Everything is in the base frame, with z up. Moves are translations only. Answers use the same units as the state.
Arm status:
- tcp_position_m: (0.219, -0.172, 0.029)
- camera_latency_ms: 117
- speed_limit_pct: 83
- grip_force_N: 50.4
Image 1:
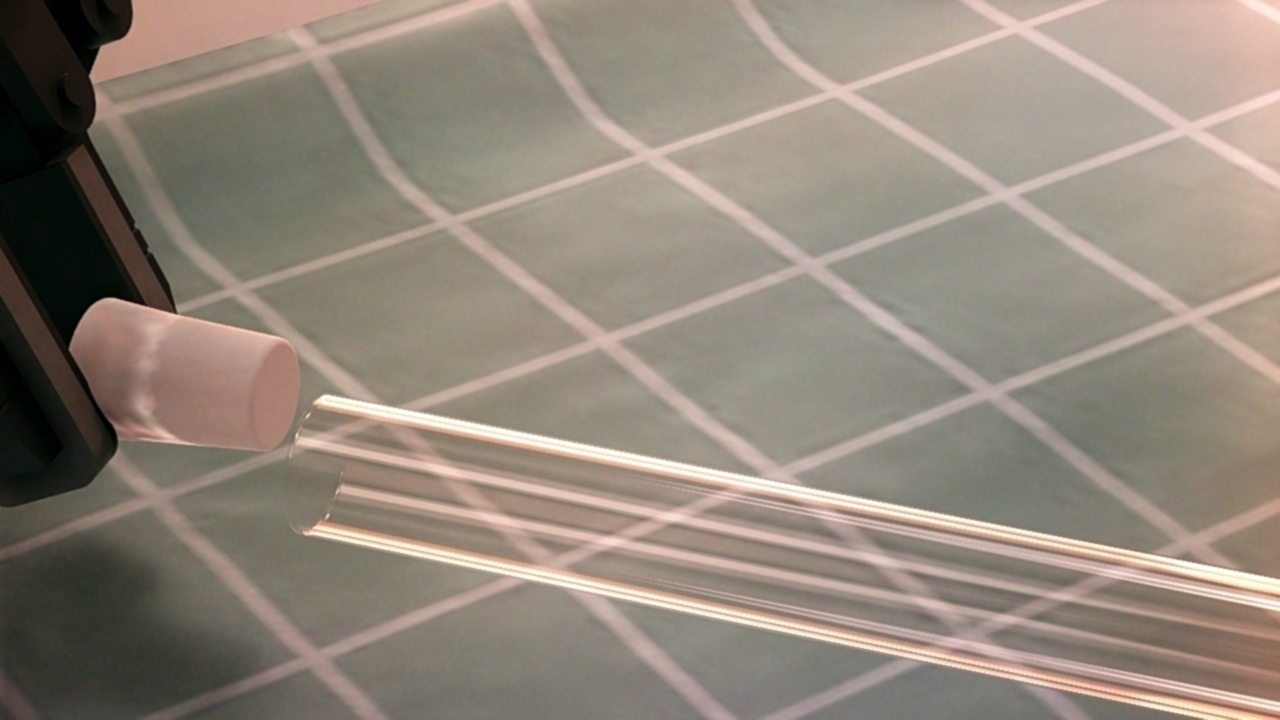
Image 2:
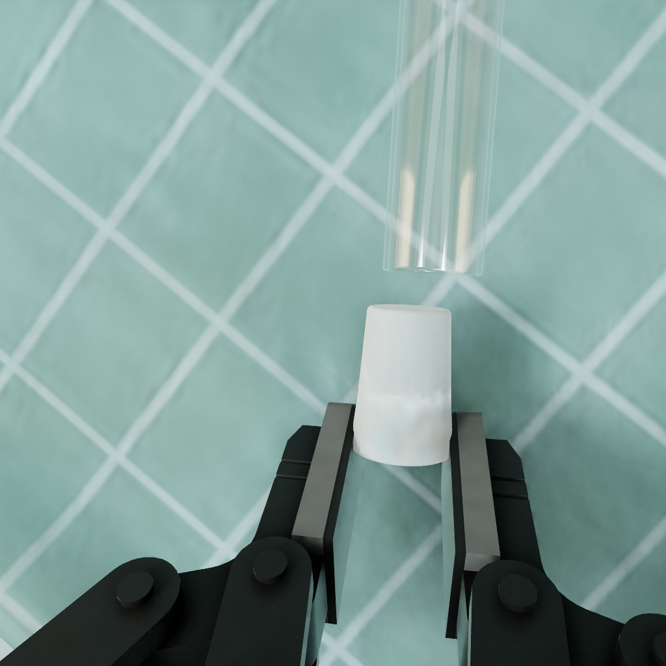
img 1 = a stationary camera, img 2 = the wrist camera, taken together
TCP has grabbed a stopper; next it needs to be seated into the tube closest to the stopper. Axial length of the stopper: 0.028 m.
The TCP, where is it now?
(0.219, -0.172, 0.029)
